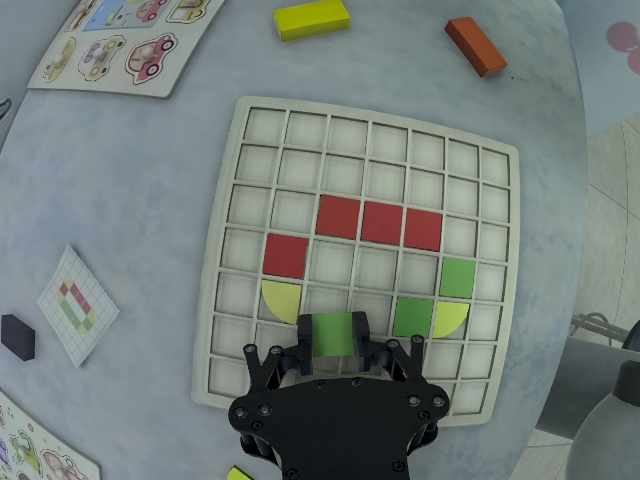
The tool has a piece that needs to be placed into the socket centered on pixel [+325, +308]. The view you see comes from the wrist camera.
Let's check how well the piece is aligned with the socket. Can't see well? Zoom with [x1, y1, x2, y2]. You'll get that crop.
[260, 250, 390, 380]
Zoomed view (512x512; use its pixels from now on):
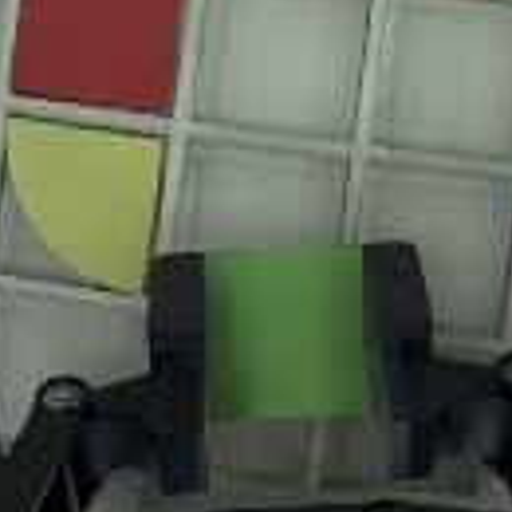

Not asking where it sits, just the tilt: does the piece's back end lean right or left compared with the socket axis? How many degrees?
Can't tell exactly from this view: somewhere between 29° left and 12° right. A closer look or another angle would help.

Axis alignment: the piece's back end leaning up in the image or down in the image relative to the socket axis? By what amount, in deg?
Unclear from this view: somewhere between 31° up and 10° down. I'd look again from closer, or from another side.

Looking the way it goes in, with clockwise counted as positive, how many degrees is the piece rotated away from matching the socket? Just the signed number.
-11

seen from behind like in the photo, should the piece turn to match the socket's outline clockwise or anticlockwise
clockwise

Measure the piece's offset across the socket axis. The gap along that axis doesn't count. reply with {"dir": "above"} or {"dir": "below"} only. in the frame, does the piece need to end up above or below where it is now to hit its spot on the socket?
{"dir": "above"}

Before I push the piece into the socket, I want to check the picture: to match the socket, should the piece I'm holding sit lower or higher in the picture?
higher

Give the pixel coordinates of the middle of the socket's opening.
(258, 231)

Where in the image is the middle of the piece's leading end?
(285, 331)

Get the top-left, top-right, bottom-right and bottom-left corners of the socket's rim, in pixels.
(187, 138), (352, 159), (329, 321), (165, 300)

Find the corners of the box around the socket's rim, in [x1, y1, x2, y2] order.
[165, 138, 352, 321]

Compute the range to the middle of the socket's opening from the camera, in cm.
19.6 cm

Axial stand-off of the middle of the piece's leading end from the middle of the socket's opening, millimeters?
Unclear when looking along the axis: about 0 to 19 mm. A side view would help.

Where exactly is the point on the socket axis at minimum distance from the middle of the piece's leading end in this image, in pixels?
(262, 242)

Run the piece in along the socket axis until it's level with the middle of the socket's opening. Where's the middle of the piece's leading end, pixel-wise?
(280, 315)

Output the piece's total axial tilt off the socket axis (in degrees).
6
